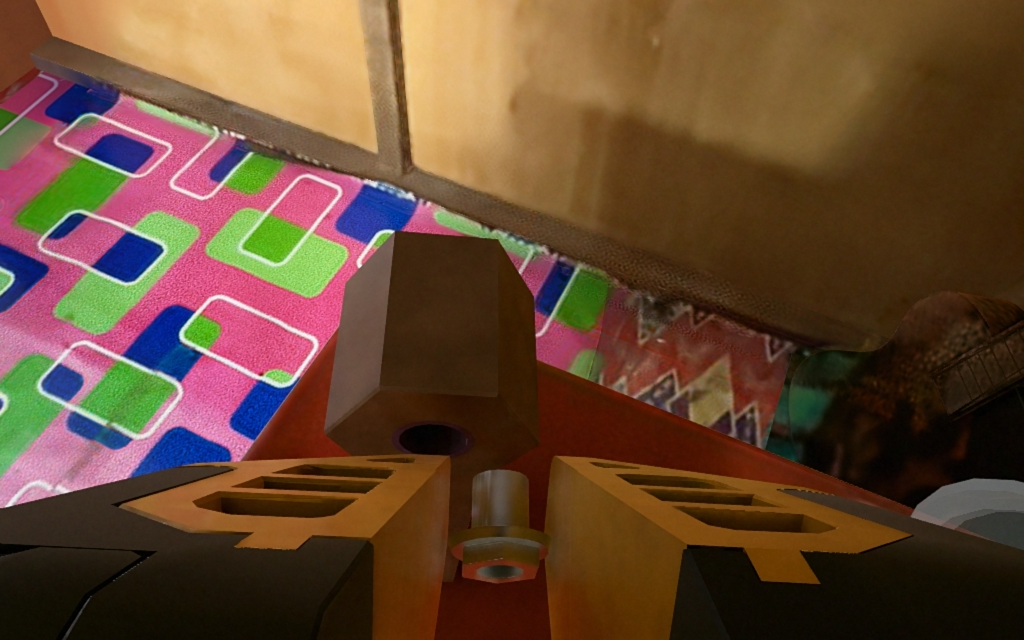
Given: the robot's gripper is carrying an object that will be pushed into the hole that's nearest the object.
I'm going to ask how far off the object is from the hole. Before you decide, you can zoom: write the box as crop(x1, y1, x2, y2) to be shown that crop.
crop(290, 340, 590, 640)
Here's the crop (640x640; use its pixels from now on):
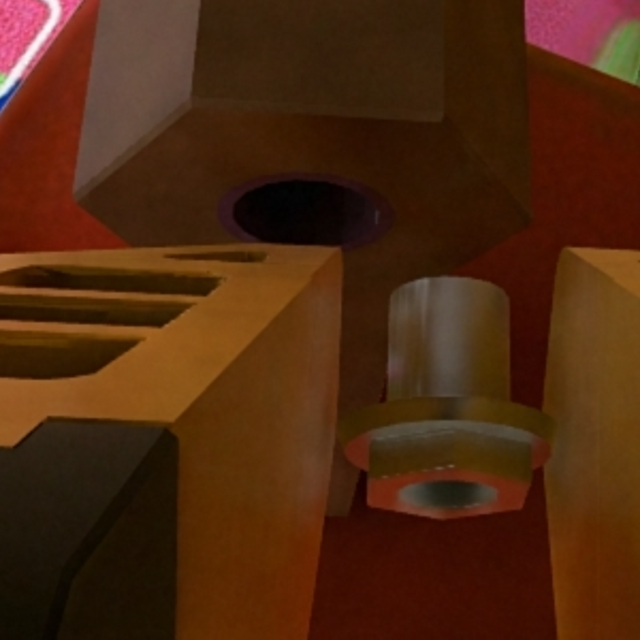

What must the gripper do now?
Swing the object's back end 3° closer to the camera, pivoting on its leading end. Shift the object 10 mm left. Then slide it straight in.
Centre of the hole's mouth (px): (305, 215)
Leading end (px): (449, 299)
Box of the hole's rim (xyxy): [232, 179, 378, 248]
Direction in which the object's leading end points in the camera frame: [0.00, -0.84, 0.55]
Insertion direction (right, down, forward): [-0.01, -0.81, 0.59]
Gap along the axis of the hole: 6 mm
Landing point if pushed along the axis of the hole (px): (448, 217)
